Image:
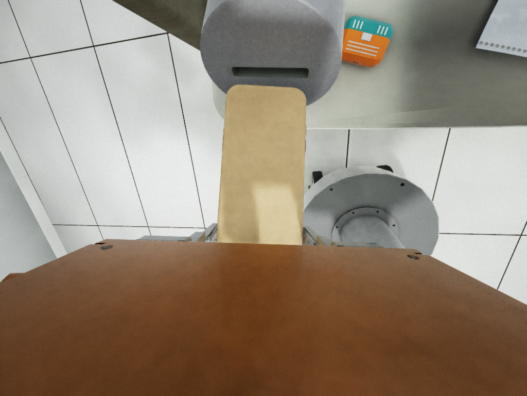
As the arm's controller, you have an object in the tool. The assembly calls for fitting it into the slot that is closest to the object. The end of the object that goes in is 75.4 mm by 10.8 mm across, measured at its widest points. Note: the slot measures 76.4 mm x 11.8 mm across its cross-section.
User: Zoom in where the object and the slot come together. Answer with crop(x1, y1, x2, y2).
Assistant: crop(170, 0, 470, 300)
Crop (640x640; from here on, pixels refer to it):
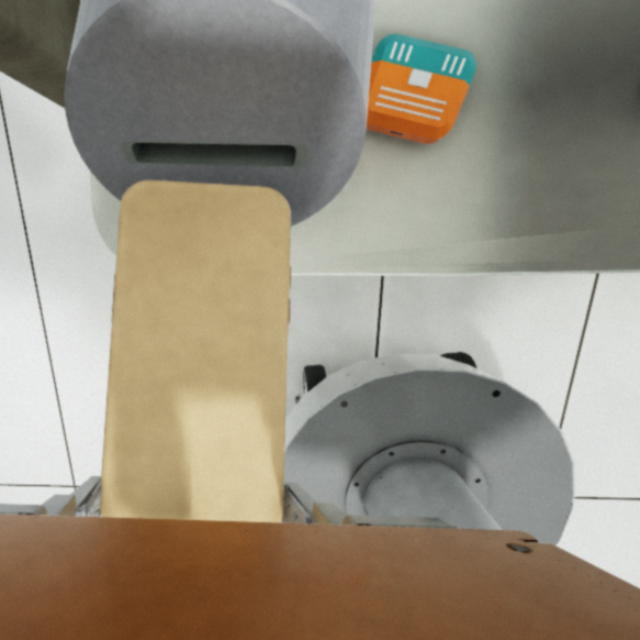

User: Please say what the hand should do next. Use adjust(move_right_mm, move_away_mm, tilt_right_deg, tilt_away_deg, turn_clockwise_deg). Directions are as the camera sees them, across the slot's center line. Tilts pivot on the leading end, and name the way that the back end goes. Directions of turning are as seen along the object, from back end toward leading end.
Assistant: adjust(0.4, 4.3, -5, -2, -8)

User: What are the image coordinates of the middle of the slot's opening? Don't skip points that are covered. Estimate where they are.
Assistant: [212, 154]

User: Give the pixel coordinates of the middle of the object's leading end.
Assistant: [206, 188]

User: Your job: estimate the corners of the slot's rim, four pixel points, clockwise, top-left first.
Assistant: [129, 142], [297, 145], [294, 166], [136, 162]

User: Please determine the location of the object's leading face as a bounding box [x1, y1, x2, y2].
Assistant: [138, 176, 275, 198]

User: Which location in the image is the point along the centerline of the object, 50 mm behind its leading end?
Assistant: [201, 296]

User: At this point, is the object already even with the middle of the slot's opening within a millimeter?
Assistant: no

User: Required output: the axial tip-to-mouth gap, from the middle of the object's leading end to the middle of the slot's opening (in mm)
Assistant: 20.7 mm

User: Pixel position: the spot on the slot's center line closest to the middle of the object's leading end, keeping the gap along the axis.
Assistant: [206, 194]

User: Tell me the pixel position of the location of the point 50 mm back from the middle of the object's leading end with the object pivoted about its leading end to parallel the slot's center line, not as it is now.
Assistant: [192, 293]

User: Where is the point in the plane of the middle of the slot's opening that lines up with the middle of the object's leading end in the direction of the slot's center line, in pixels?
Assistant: [212, 146]

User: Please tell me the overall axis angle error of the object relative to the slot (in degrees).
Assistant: 5 degrees
